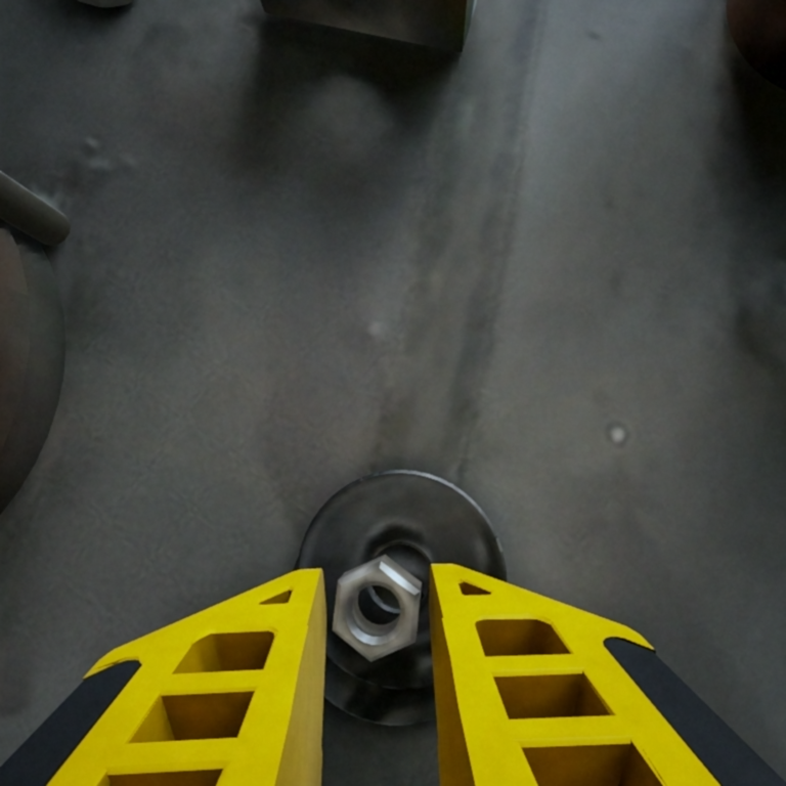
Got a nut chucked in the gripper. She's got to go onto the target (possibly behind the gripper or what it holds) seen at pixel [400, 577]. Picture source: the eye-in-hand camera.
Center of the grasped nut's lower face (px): x=380, y=600
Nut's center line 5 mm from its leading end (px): x=377, y=608
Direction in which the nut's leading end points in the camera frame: [0.10, 0.13, 0.99]
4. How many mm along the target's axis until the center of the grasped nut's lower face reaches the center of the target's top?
Unclear from nearly end-on: roughly 1 to 13 mm. A look from the side would settle it.
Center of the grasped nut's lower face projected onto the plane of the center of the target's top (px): x=382, y=593
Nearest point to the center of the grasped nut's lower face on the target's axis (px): x=398, y=583
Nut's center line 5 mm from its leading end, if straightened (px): x=378, y=608
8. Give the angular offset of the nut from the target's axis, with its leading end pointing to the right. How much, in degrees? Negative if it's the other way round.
2
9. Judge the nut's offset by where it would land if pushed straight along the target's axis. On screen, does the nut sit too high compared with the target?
No
